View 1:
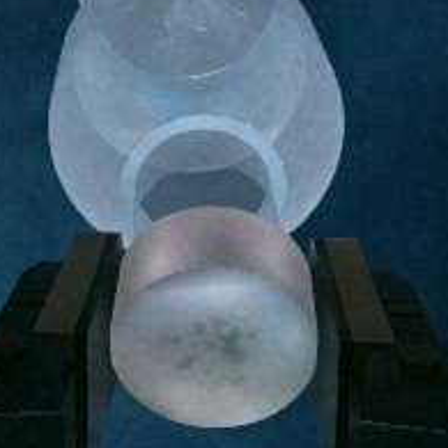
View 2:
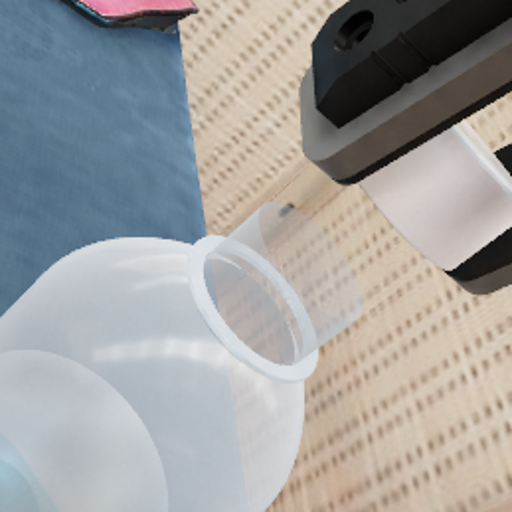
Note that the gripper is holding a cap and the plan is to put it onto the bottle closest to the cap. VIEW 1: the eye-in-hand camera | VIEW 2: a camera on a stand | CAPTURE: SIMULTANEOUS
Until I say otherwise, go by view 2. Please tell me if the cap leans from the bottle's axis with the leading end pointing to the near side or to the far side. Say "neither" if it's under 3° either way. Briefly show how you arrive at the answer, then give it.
Leading end at (391, 195)
10 mm back along its center line: (442, 154)
If it were straight, that would be at (441, 154)
The difference has a component of 1.3 px to the far side
At about 1.39 px/mm, that's 1.3 / 1.39 = 0.9 mm
Its rear end leans asin(0.9 / 10) = 5° that way, so its leading end points to the near side
Answer: Near side
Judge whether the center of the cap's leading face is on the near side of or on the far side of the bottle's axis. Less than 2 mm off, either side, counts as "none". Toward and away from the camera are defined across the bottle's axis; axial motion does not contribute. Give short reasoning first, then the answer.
View 2: leading end at (391, 195), bottle at (257, 304)
View 1: leading end at (214, 286), bottle at (202, 190)
Let g be the gap along the axis, d the offset away from view 2's camera, and s the offset downward in view 2
s ≈ 0.2 mm
In view 2 it looks 27.5 mm out along the axis: 0.88 g + 0.47 d = 27.5
In view 1 it looks 0.3 mm across the axis (right is positive): -0.72 d - 0.69 s = 0.3
Solving: g = 31.6 mm, d = -0.6 mm
Answer: none
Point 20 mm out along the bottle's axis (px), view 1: (208, 249)
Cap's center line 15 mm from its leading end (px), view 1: (213, 353)
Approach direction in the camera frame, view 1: [-0.02, -0.36, 0.93]
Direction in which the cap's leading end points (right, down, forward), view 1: [0.05, -0.43, 0.90]
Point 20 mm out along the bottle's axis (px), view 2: (339, 237)
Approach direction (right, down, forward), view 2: [-0.66, 0.59, 0.46]
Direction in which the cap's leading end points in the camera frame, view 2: [-0.70, 0.60, 0.38]
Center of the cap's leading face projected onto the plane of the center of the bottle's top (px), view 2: (256, 306)
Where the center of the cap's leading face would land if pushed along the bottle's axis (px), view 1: (204, 187)
